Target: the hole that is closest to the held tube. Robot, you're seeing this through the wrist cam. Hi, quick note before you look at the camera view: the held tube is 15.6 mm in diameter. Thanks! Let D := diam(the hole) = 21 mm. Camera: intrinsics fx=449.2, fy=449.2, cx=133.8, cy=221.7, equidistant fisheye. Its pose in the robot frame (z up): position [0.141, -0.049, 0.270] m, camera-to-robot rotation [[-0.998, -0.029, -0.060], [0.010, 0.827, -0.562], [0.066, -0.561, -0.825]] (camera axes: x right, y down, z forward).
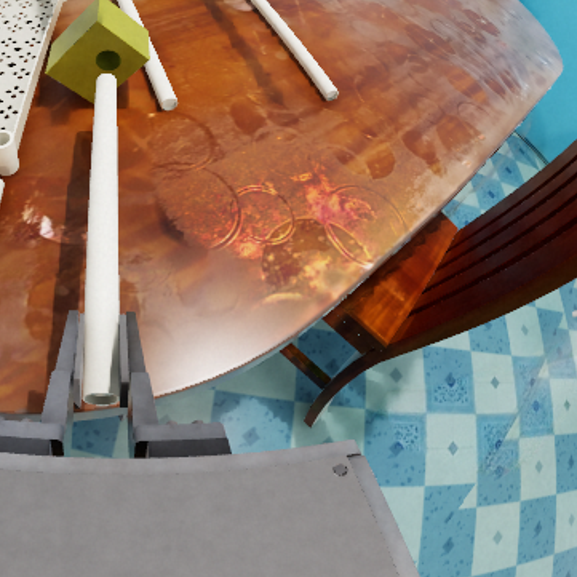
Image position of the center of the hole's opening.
(108, 60)

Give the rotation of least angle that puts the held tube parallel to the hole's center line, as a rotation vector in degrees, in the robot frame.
[-8, 0, -1]

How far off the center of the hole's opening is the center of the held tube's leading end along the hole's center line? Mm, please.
29.1 mm

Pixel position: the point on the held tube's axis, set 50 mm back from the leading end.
(105, 117)

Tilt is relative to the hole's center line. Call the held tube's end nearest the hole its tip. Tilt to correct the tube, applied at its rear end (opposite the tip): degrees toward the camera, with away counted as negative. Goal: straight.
-8°

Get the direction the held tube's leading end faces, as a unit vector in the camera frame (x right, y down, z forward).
[-0.03, -0.74, 0.67]

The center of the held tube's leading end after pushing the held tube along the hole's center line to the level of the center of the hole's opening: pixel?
(107, 60)

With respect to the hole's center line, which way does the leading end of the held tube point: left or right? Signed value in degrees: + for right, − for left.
-1

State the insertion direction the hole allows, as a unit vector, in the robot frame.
[0.00, -1.00, 0.00]

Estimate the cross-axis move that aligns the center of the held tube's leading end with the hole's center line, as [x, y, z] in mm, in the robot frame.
[-0.4, 0.0, -0.1]
